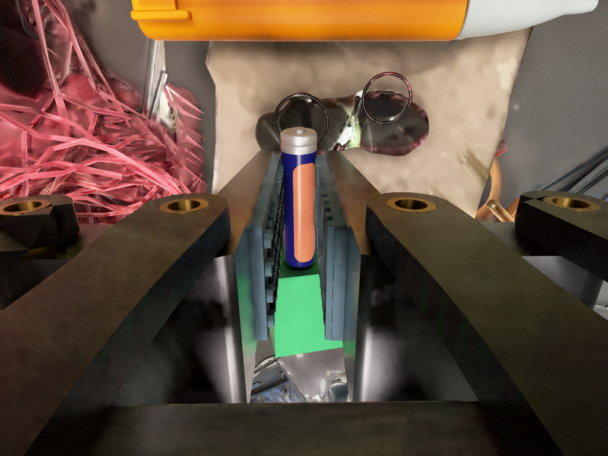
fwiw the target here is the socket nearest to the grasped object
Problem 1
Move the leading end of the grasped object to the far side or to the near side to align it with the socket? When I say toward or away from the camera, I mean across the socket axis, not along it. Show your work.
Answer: Leading end at (300, 259), socket at (299, 262)
Gap along the axis ≈ 2.4 mm
Pushed straight in, it lands at (300, 266)
Its miss has a component of 3.2 px to the near side
Scale that way ≈ 1.35 px/mm
Offset = 3.2 / 1.35 = 2.4 mm
So: Far side
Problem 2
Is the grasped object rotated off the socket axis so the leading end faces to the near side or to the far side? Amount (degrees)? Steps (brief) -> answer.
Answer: If it were straight, the grasped object would be seen about 63° from end-on
It's seen about 55° from end-on
Its back end leans 63 - 55 = 8° to the near side, so its leading end points to the far side
So: Far side, 8°
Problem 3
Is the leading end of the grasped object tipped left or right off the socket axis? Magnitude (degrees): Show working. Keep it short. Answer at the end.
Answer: Leading end at (300, 259)
30 mm back along its center line: (299, 176)
If it were straight, that would be at (299, 172)
The difference has a component of 0.1 px right
At about 3.29 px/mm, that's 0.1 / 3.29 = 0.0 mm
Its back end leans asin(0.0 / 30) = 0° that way
So: 0°
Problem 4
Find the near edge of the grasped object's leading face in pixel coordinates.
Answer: (300, 268)
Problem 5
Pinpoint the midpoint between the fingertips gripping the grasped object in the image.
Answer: (299, 191)
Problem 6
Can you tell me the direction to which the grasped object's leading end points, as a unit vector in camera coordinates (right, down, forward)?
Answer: [0.00, 0.87, 0.50]
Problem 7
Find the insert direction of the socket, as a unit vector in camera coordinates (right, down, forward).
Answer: [0.01, 0.93, 0.37]
